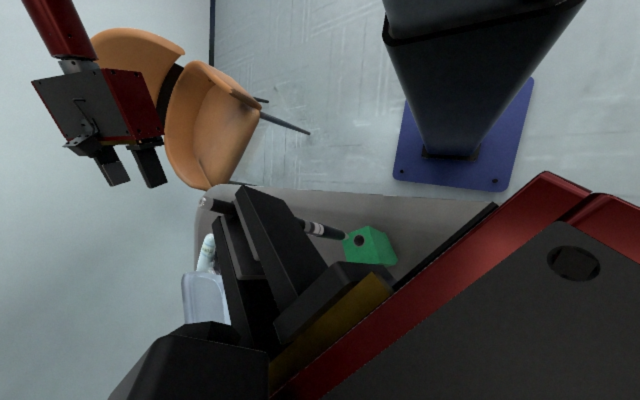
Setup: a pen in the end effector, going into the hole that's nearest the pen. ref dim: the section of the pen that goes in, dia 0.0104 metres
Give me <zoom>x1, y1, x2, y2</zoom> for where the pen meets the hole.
<zoom>290, 210, 390, 310</zoom>
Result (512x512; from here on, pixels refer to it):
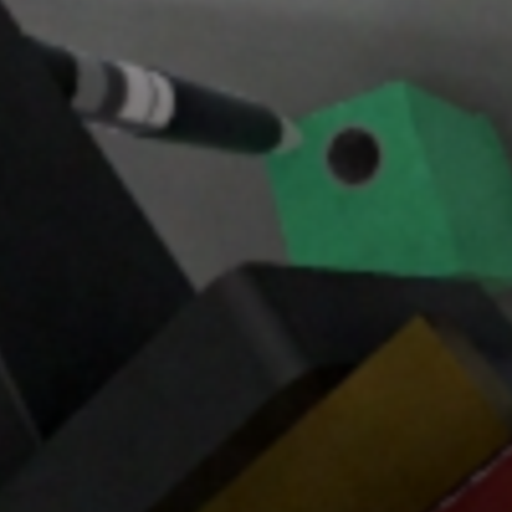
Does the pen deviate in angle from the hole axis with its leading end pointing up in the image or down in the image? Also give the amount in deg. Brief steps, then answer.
Leading end at (297, 139)
50 mm back along its center line: (155, 105)
If it were straight, that would be at (153, 94)
The difference has a component of 9.8 px down in the image
At about 6.38 px/mm, that's 9.8 / 6.38 = 1.5 mm
Its rear end leans asin(1.5 / 50) = 2° that way, so its leading end points up in the image
Answer: 2° up
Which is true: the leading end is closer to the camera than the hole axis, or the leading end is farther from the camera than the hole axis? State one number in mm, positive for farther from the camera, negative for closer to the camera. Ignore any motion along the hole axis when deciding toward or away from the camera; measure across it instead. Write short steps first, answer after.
Leading end at (297, 139), hole at (353, 156)
Gap along the axis ≈ 19.3 mm
Pushed straight in, it lands at (339, 152)
Its miss has a component of 14.5 px farther from the camera
Scale that way ≈ 4.42 px/mm
Offset = 14.5 / 4.42 = 3.3 mm
Answer: 3.3
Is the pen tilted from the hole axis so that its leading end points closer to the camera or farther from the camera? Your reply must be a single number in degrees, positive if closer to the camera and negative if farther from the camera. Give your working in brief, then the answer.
If it were straight, the pen would be seen about 28° from end-on
It's seen about 27° from end-on
Its rear end leans 28 - 27 = 1° closer to the camera, so its leading end points farther from the camera
Answer: -1
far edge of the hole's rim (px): (328, 148)
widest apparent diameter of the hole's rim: 57 px
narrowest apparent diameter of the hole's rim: 51 px
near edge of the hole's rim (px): (379, 164)
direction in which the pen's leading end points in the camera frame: [0.56, 0.25, 0.79]
